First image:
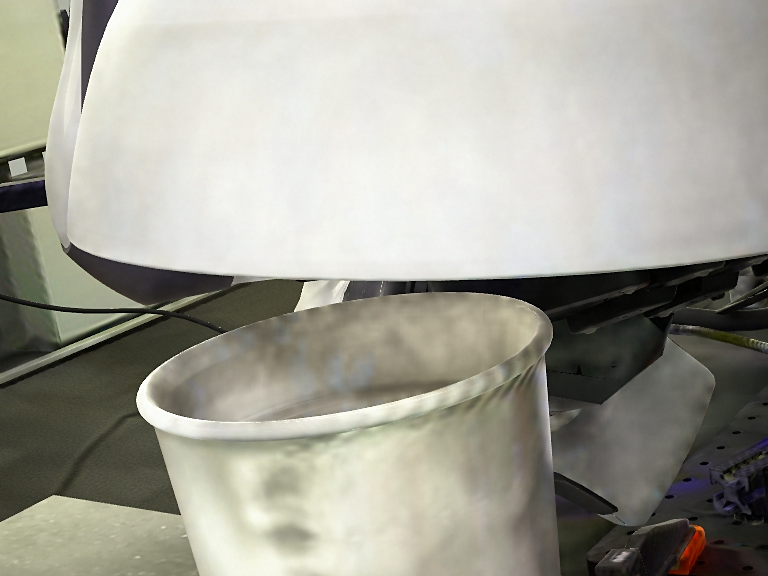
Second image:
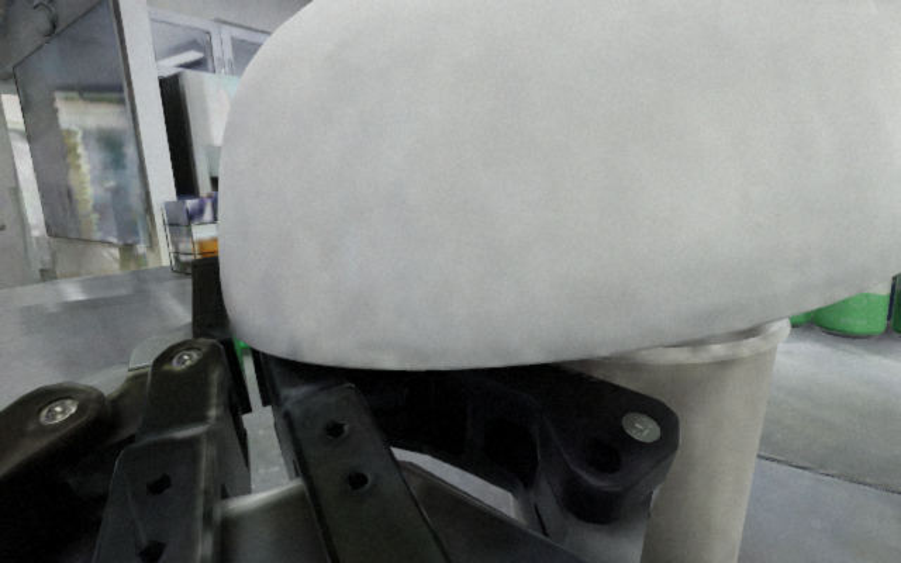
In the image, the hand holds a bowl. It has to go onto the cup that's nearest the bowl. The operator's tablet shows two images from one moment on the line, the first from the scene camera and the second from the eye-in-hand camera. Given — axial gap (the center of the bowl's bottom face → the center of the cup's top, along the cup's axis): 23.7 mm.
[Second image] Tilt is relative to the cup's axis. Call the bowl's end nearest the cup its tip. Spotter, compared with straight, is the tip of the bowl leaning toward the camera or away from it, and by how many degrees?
Away from the camera, 5°

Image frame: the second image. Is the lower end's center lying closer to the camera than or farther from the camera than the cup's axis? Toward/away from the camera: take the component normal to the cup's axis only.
closer
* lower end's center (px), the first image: (465, 212)
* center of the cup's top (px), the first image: (342, 350)
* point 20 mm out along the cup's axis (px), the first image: (326, 262)
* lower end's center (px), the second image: (531, 240)
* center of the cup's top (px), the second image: (622, 304)
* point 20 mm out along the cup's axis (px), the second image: (623, 243)
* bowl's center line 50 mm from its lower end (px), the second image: (507, 63)
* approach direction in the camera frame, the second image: [0.05, 0.98, 0.19]
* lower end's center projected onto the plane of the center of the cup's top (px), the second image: (532, 316)
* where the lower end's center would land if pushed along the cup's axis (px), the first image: (481, 315)

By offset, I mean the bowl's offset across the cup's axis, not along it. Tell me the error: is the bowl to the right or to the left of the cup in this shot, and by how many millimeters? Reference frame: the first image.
To the right, 31.5 millimeters

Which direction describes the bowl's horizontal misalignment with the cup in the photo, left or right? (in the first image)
Right

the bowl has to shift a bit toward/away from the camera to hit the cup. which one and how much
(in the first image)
toward, 9.1 mm
